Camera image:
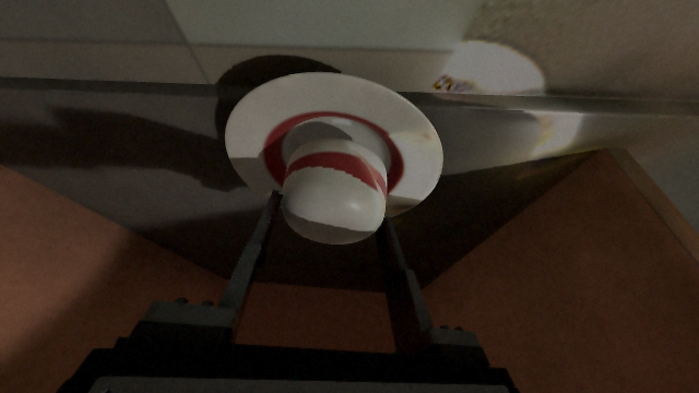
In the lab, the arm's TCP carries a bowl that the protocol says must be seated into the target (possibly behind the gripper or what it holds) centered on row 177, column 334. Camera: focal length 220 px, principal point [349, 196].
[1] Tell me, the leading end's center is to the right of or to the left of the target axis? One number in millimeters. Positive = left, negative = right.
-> -2.5

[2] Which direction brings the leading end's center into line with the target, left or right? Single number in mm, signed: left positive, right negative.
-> 2.5

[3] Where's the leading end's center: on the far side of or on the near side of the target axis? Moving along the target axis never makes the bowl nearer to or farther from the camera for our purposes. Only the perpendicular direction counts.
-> near side

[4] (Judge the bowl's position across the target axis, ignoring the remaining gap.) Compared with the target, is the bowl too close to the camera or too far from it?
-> Too close

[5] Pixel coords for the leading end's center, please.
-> [337, 174]

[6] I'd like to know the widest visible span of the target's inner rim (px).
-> 202 px

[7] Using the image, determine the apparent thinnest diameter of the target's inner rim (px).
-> 131 px

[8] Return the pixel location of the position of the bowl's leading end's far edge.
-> [333, 200]

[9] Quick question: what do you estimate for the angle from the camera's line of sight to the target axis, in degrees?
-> 51.9°

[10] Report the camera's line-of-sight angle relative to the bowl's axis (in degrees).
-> 50.9°

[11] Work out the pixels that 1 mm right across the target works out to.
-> 1.2

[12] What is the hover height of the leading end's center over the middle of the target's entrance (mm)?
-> 2.9 mm

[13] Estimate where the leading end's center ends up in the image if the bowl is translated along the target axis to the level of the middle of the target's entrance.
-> [337, 172]

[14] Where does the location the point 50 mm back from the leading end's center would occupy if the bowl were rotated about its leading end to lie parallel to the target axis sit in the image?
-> [329, 232]
